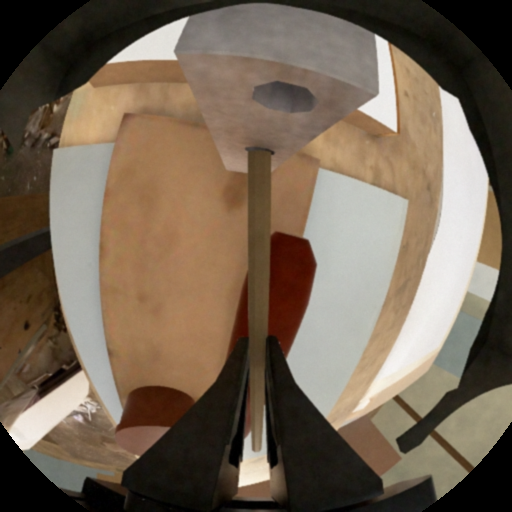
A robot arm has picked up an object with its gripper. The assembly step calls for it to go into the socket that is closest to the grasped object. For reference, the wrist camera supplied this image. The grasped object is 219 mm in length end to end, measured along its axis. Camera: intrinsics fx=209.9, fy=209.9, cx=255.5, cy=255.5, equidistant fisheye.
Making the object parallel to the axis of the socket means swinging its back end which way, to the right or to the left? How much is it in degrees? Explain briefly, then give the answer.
Leading end at [259, 152]
50 mm back along its center line: [258, 279]
If it were straight, that would be at [240, 279]
The difference has a component of 18.5 px to the right
At about 2.46 px/mm, that's 18.5 / 2.46 = 7.5 mm
Its back end leans asin(7.5 / 50) = 9° that way, so its leading end points to the left
Answer: Left, 9°
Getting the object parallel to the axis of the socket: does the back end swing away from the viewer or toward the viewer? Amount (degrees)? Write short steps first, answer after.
If it were straight, the object would be seen about 77° from end-on
It's seen about 78° from end-on
Its back end leans 78 - 77 = 1° away from the viewer, so its leading end points toward the viewer
Answer: Toward, 1°
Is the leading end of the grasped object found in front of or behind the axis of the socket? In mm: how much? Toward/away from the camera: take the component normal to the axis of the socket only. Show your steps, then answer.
Leading end at [259, 152], socket at [259, 151]
Gap along the axis ≈ 2.5 mm
Pushed straight in, it lands at [260, 146]
Its miss has a component of 4.4 px toward the viewer
Scale that way ≈ 0.61 px/mm
Offset = 4.4 / 0.61 = 7.2 mm
Answer: In front, 7.2 mm
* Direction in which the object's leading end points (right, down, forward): [0.00, -0.96, -0.28]
